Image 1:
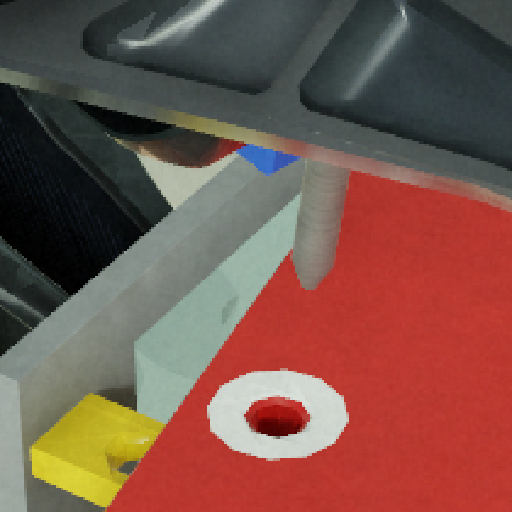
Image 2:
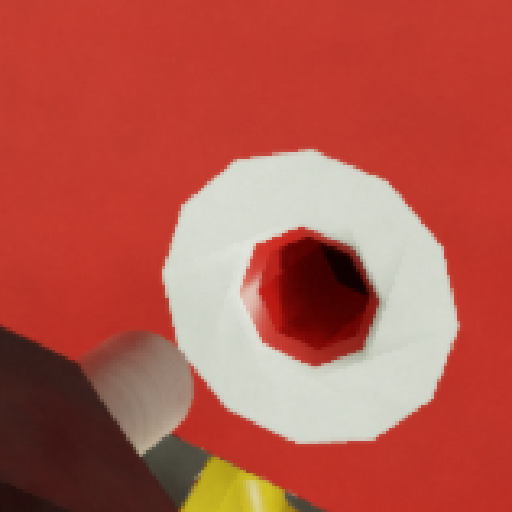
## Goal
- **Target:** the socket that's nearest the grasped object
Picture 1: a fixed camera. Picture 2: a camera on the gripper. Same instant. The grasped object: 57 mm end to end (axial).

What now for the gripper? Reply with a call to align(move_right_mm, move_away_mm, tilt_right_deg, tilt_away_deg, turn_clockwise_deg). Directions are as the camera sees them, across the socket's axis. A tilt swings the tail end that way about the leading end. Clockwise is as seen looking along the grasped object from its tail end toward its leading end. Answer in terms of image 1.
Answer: align(-4.0, 1.9, -6, 7, 0)
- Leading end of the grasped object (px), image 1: [308, 286]
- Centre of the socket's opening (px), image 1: [277, 413]
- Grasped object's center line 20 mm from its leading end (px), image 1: [326, 175]
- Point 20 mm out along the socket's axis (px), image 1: [279, 303]
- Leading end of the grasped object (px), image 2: [170, 362]
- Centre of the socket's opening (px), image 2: [304, 299]
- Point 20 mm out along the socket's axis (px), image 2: [177, 398]
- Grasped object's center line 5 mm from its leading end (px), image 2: [140, 383]
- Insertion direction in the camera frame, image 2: [0.55, -0.25, 0.80]
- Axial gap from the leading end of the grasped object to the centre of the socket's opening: 24.5 mm
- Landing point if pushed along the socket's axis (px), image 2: [329, 244]
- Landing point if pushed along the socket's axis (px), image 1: [304, 422]

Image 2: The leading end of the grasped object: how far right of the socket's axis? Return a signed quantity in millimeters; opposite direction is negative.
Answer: 1.4
